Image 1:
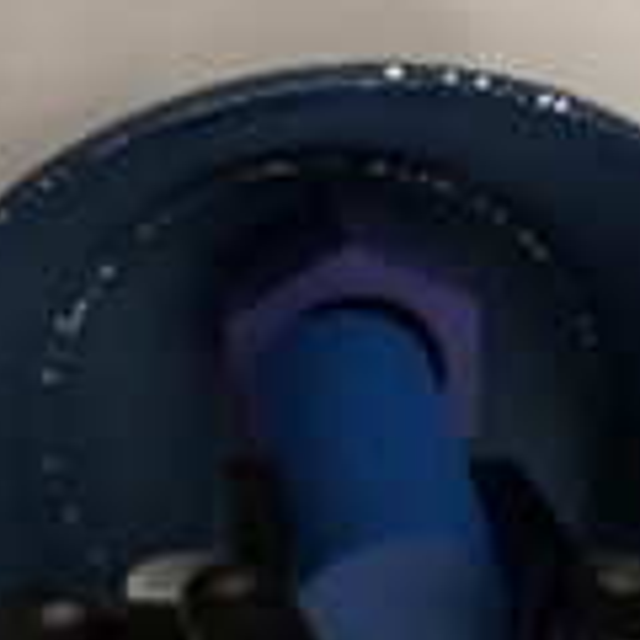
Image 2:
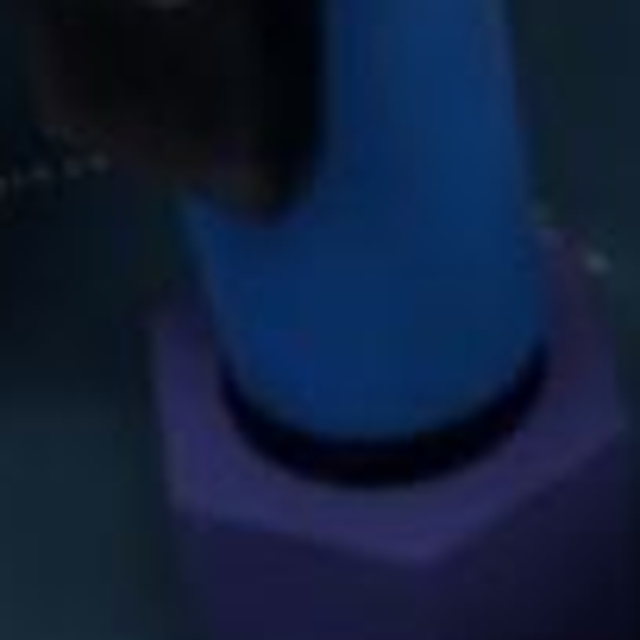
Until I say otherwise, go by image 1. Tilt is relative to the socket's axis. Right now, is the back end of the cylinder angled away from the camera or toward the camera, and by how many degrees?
Away from the camera, 4.5 degrees
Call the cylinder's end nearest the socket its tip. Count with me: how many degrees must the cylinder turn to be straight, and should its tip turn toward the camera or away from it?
4.5 degrees, away from the camera.
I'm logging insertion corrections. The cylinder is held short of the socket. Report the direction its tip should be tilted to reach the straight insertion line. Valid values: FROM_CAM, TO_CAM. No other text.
FROM_CAM
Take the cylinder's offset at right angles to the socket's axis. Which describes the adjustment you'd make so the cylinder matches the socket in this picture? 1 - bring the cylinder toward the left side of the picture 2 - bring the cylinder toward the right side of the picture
2
